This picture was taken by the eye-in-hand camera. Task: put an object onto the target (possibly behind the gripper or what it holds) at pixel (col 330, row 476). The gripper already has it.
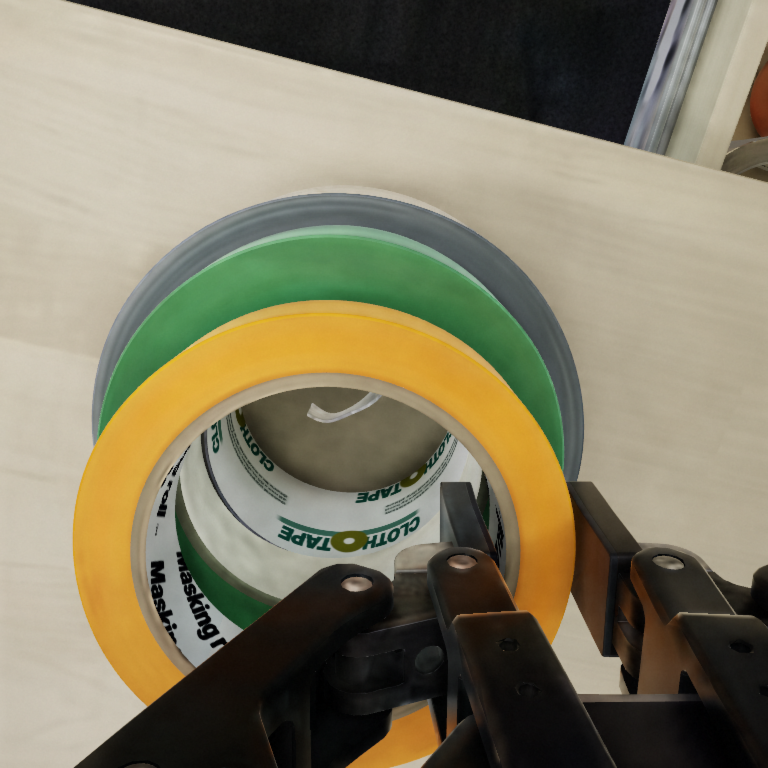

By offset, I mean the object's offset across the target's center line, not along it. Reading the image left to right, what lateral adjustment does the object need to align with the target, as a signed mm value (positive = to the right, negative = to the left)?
-2.1 mm
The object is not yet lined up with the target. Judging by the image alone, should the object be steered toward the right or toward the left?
Toward the left
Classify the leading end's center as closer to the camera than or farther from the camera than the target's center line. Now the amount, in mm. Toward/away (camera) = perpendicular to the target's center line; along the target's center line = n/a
Farther, 8.0 mm
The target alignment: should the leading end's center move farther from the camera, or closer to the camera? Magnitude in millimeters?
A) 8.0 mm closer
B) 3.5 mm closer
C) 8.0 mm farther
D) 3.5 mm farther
A
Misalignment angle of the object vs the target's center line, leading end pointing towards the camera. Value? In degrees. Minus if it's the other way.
-4
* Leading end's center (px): x=332, y=518
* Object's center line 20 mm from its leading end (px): x=326, y=556
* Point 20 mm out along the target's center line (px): x=323, y=514
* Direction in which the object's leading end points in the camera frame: [-0.01, -0.23, 0.97]
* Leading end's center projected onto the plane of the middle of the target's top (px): x=334, y=506
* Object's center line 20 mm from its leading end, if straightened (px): x=325, y=562
